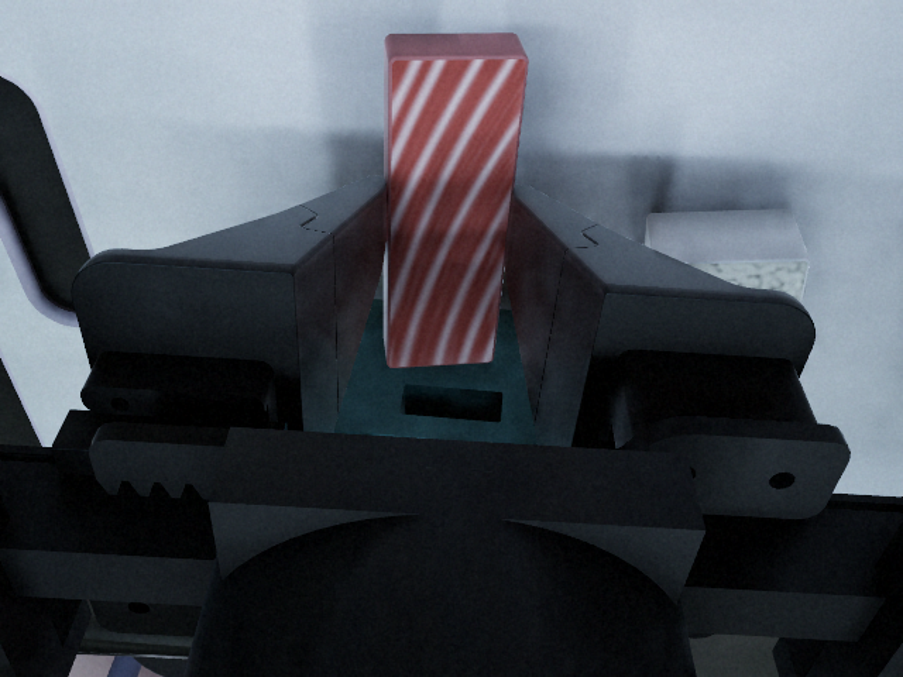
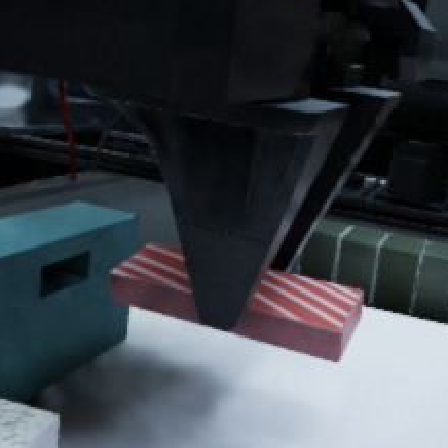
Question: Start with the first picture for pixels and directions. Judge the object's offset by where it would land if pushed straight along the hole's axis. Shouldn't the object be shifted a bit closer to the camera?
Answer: No
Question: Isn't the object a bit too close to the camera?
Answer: Yes
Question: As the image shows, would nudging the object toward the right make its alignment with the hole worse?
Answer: No
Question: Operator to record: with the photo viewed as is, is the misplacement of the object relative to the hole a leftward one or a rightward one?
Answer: Leftward
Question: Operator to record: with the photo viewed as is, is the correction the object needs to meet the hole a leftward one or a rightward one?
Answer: Rightward
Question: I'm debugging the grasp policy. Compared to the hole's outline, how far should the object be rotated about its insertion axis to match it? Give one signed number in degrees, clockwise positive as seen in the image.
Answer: 13°
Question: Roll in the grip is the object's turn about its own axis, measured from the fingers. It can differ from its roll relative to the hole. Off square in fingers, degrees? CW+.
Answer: -9°
